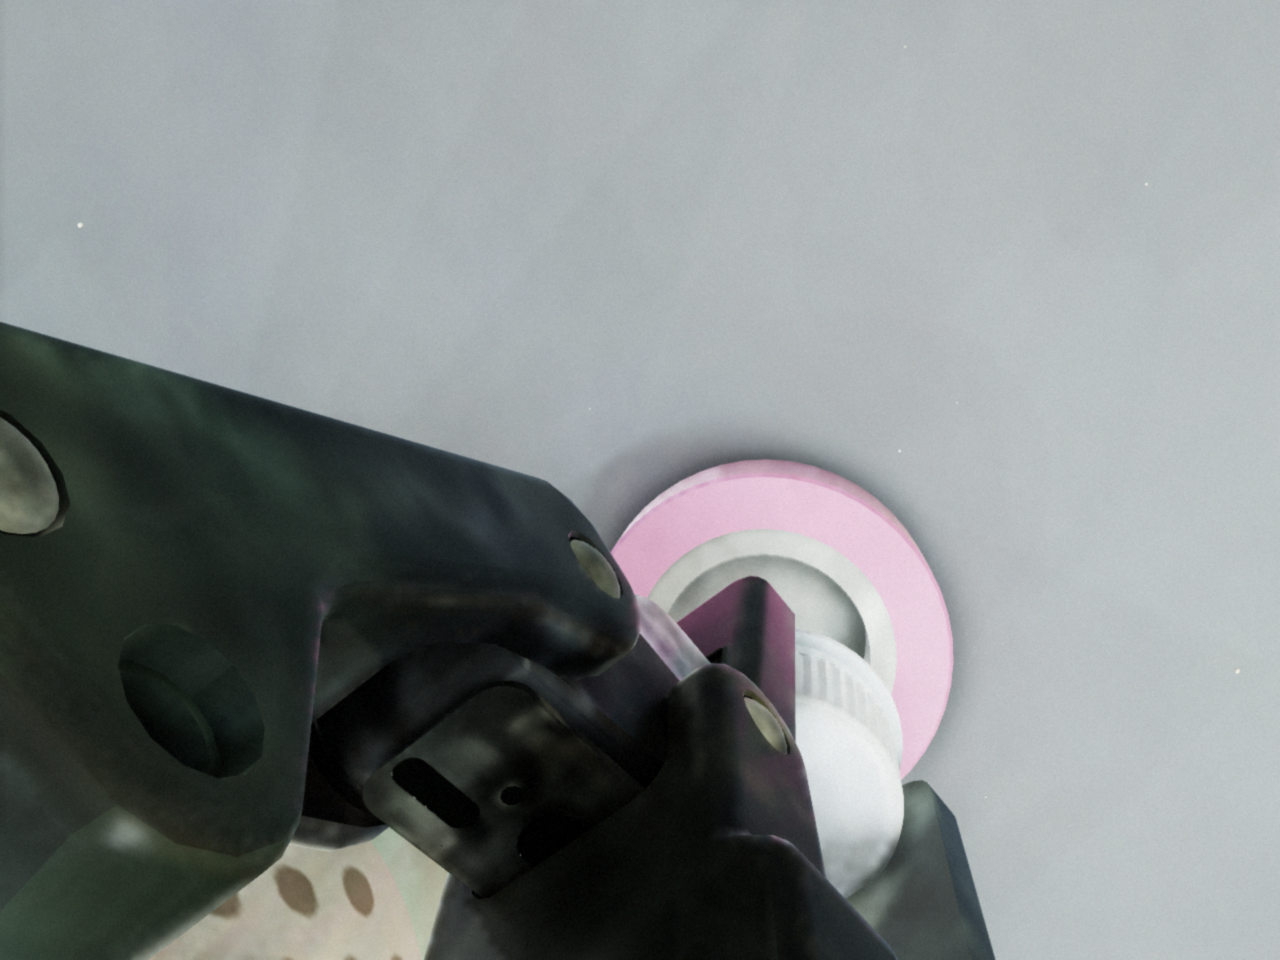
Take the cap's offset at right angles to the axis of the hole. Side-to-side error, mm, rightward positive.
2.2 mm
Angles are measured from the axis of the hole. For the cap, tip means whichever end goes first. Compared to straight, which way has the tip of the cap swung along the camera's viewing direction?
Toward the camera
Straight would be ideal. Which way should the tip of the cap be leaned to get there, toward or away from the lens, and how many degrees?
Away from the lens, 7°
